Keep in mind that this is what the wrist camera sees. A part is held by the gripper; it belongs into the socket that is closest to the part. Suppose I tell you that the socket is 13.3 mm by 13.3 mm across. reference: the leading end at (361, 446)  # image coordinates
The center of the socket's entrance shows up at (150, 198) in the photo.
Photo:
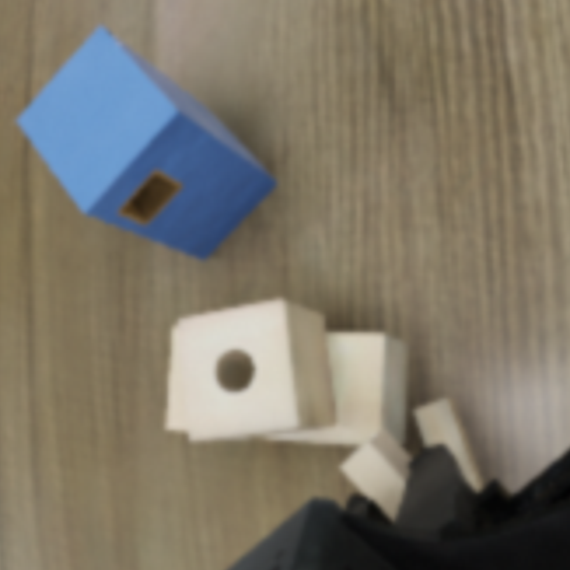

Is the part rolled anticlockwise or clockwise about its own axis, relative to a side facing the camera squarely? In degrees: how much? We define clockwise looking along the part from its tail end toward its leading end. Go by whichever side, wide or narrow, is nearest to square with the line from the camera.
Hard to tell from this view: probably between 8° anticlockwise and 45° anticlockwise. I'd look again from closer, or from another side.
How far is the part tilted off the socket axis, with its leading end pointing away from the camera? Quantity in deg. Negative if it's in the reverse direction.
-12
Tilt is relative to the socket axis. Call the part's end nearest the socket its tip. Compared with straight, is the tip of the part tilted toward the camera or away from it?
The tip is tilted 12° toward the camera.
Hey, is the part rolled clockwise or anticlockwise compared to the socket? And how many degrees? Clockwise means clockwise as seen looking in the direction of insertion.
Hard to tell from this view: probably between 5° anticlockwise and 42° anticlockwise. A closer look or another angle would help.
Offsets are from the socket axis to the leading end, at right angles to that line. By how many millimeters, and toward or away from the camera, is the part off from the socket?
7 mm toward the camera.
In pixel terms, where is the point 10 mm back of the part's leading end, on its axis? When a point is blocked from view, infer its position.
(391, 479)
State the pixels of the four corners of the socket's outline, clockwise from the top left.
(155, 173), (179, 187), (147, 221), (121, 210)
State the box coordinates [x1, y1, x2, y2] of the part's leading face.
[338, 426, 383, 467]
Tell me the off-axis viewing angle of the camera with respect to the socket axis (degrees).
58°
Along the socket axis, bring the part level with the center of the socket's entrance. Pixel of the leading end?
(140, 188)
